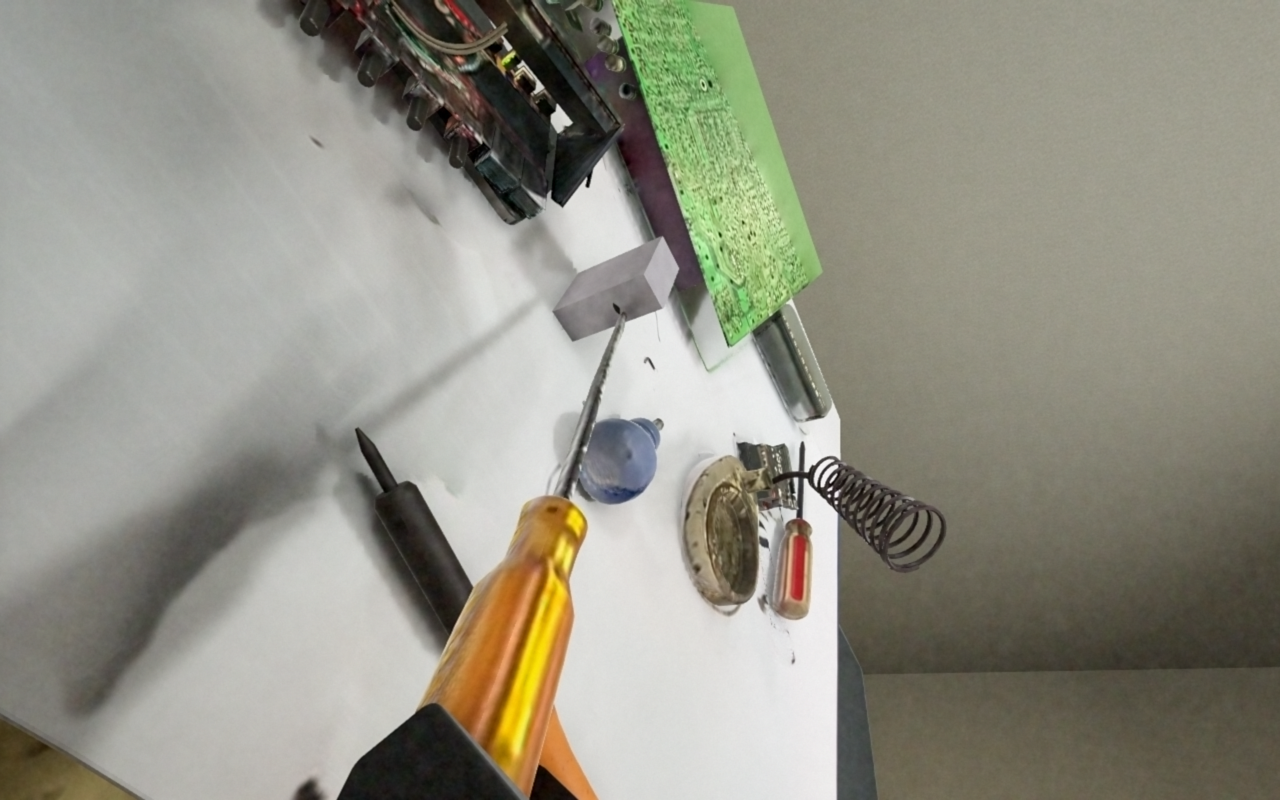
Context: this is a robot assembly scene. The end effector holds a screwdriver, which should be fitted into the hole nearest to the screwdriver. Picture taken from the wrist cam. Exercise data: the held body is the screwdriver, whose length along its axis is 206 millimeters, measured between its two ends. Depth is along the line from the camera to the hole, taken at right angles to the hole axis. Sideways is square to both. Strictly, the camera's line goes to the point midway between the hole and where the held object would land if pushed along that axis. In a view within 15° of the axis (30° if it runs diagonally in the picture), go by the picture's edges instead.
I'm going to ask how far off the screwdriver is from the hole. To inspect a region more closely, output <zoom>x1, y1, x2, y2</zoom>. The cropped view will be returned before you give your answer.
<zoom>570, 260, 670, 360</zoom>
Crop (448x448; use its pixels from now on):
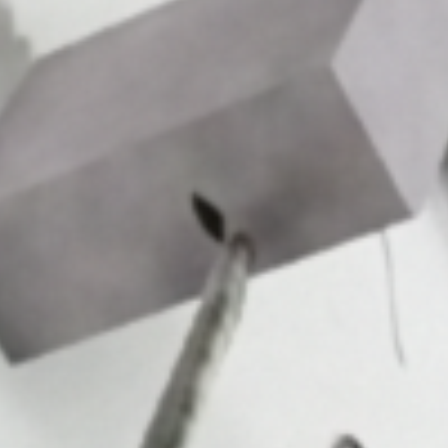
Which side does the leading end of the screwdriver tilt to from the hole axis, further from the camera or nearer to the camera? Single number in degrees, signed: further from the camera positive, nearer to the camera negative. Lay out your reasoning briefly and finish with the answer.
If it were straight, the screwdriver would be seen about 34° from end-on
It's seen about 25° from end-on
Its back end leans 34 - 25 = 9° nearer to the camera, so its leading end points further from the camera
So: 9
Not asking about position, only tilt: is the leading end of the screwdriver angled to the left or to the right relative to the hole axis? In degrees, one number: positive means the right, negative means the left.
-2
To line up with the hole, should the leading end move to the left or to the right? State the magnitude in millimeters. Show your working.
Leading end at (247, 238), hole at (210, 217)
Gap along the axis ≈ 0.4 mm
Pushed straight in, it lands at (248, 236)
Its miss has a component of 41.9 px to the right
Scale that way ≈ 10.15 px/mm
Offset = 41.9 / 10.15 = 4.1 mm
So: left, 4.1 mm
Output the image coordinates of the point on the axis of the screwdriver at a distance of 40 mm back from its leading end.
(177, 429)
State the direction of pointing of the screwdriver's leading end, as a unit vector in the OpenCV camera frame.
[0.13, -0.54, 0.83]
